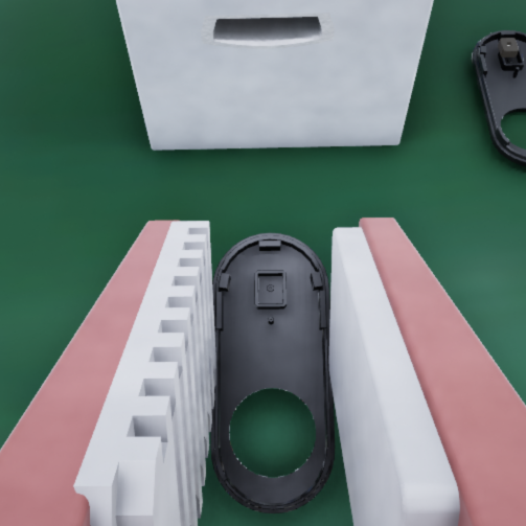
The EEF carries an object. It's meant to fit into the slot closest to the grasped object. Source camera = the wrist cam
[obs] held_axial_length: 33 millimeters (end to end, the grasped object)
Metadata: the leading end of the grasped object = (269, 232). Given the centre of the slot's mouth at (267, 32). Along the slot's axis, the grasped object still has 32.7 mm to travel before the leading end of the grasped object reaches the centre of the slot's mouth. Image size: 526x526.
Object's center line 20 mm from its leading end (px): (271, 398)
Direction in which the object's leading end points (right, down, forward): [-0.01, -0.97, 0.23]
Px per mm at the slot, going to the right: 6.9
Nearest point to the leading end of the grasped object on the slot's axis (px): (270, 217)
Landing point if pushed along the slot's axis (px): (266, 50)
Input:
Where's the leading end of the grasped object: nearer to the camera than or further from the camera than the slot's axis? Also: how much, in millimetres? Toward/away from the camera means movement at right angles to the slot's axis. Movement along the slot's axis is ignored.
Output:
3.3 mm further
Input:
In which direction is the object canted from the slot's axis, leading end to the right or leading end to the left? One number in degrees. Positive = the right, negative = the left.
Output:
+0.3
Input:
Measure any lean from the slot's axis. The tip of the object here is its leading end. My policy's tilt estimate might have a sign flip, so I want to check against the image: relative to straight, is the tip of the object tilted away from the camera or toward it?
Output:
The tip is tilted toward the camera.
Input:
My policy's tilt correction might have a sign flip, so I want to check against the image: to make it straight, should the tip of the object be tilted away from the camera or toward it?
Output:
The tip should be tilted away from the camera.
